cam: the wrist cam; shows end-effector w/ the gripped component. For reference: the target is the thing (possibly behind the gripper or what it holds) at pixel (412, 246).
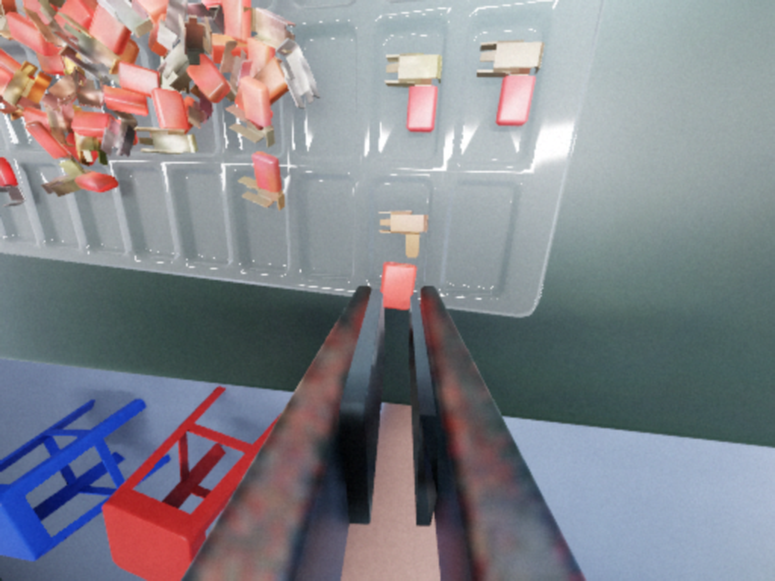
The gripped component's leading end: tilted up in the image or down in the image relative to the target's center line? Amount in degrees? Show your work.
Leading end at (397, 283)
10 mm back along its center line: (397, 296)
If it were straight, that would be at (389, 295)
The difference has a component of 1.2 px down in the image
At about 4.23 px/mm, that's 1.2 / 4.23 = 0.3 mm
Its rear end leans asin(0.3 / 10) = 2° that way, so its leading end points up in the image
Answer: 2° up
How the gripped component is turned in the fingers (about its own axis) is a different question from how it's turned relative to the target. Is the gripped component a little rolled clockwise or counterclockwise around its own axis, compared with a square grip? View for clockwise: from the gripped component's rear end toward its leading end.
Clockwise
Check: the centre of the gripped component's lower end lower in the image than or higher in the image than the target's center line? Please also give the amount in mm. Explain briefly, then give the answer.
Leading end at (397, 283), target at (412, 246)
Gap along the axis ≈ 25.1 mm
Pushed straight on, it lands at (411, 263)
Its miss has a component of 17.3 px down in the image
Scale that way ≈ 2.97 px/mm
Offset = 17.3 / 2.97 = 5.8 mm
Answer: 5.8 mm lower
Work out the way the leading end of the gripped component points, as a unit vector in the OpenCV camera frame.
[0.05, -0.32, 0.94]
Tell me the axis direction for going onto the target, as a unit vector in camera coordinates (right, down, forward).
[0.22, -0.29, 0.93]
